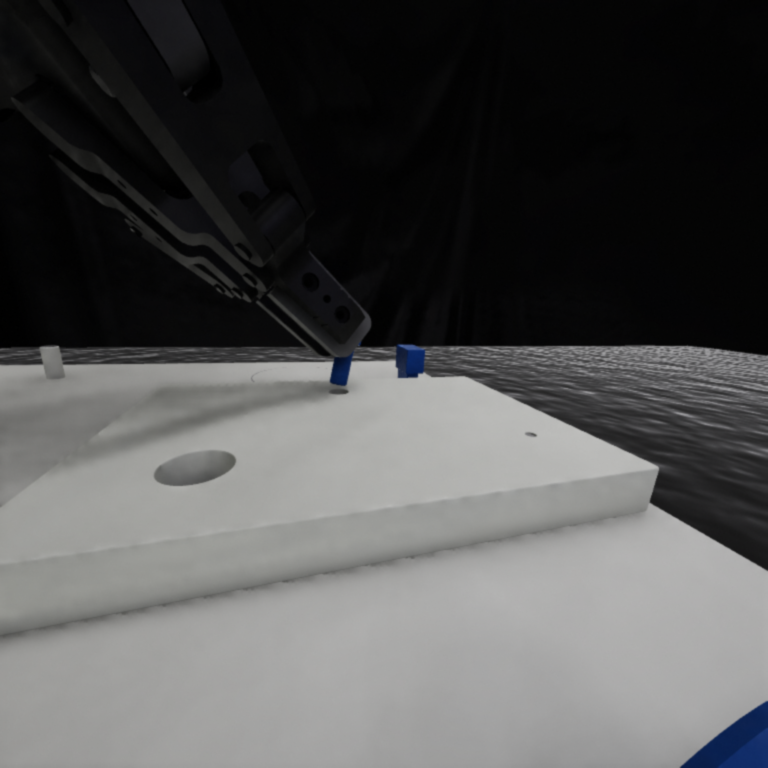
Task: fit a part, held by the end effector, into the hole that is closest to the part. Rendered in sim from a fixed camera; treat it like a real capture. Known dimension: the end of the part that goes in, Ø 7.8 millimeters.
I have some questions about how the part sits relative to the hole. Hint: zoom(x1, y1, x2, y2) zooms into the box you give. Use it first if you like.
zoom(290, 320, 390, 420)
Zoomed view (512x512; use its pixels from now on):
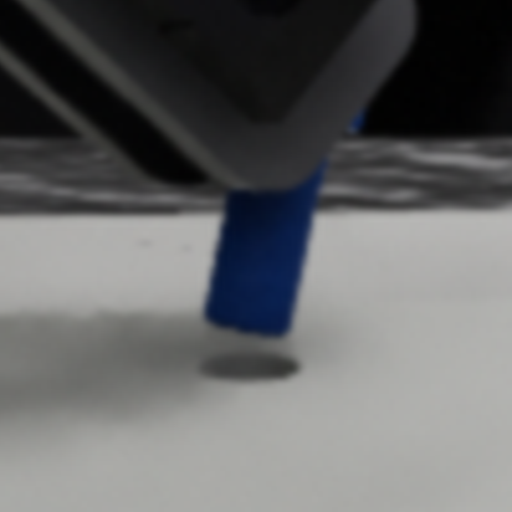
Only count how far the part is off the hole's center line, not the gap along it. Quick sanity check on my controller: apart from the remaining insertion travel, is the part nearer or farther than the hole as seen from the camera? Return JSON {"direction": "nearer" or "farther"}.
{"direction": "farther"}
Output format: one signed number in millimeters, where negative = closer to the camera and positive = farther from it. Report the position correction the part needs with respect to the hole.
-3.5
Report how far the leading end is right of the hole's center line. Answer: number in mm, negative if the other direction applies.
-0.2
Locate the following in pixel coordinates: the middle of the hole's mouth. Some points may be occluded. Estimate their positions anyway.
(247, 364)
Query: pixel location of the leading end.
(245, 328)
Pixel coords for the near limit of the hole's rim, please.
(247, 379)
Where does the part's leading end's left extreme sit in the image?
(201, 319)
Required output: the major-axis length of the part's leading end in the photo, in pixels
89 px
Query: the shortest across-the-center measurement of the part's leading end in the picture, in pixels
10 px
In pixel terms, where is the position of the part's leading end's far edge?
(244, 323)
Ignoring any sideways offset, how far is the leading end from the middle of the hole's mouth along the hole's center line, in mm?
2.3 mm
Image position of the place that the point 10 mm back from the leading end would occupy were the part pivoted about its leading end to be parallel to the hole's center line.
(246, 216)
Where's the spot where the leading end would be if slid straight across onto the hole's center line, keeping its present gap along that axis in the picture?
(247, 339)
